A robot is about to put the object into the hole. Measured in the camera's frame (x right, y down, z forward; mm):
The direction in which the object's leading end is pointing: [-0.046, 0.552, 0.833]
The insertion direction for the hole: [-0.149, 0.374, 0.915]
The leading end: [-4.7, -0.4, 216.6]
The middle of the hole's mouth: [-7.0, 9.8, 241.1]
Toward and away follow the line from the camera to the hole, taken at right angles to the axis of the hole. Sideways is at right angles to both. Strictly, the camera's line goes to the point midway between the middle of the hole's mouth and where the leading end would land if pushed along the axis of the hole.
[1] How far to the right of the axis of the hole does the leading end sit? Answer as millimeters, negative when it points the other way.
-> -1.6
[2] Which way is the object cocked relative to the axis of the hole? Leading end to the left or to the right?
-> Right
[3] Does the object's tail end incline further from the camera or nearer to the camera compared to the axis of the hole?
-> Further
